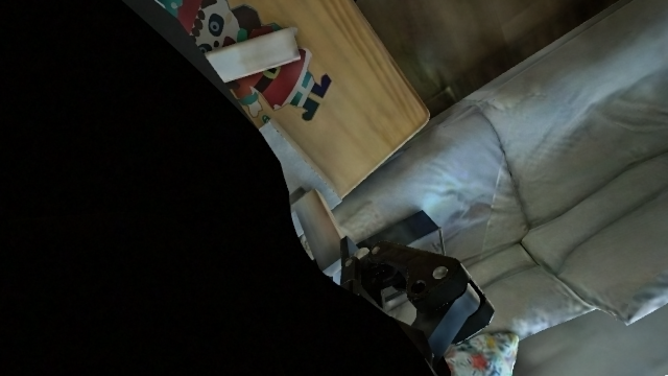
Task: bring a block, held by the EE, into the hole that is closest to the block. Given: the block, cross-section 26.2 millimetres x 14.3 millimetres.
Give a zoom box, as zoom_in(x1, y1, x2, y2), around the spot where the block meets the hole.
zoom_in(260, 170, 390, 300)
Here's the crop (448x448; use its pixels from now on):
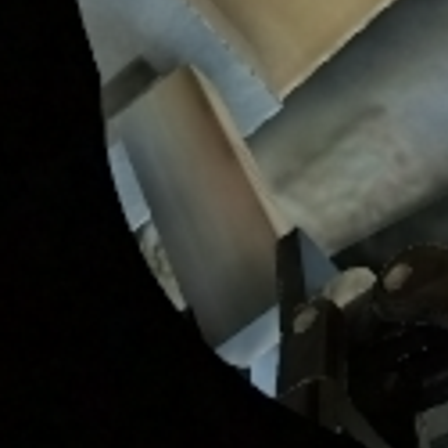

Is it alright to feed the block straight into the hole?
No. Swing the block's back end 13.6° left and 20.8° closer to the camera, pivoting on its leading end. Shift the block 12 mm left and 1 mm farther from the camera. Then slide it straight in.

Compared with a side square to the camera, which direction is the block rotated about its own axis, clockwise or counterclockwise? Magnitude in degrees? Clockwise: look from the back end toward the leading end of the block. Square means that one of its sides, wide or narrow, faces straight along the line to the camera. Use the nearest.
Counterclockwise, 19.1°

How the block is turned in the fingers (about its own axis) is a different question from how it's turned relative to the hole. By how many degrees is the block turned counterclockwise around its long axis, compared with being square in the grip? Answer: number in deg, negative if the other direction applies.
-1.2

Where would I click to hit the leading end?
(164, 102)

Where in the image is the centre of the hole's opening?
(122, 104)

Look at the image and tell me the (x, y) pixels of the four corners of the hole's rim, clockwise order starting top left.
(67, 116), (139, 53), (177, 91), (105, 152)

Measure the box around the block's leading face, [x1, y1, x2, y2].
[112, 59, 215, 141]

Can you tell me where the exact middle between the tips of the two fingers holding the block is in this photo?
(262, 303)

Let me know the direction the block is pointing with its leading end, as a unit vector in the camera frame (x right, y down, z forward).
[-0.37, -0.62, 0.69]

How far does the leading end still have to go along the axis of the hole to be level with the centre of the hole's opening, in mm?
Hard to tell at this size: roughly 0 to 22 mm. A closer look would settle it.

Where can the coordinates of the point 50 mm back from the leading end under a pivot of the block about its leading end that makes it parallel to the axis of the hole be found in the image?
(175, 189)

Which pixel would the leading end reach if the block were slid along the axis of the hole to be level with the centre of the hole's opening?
(163, 96)
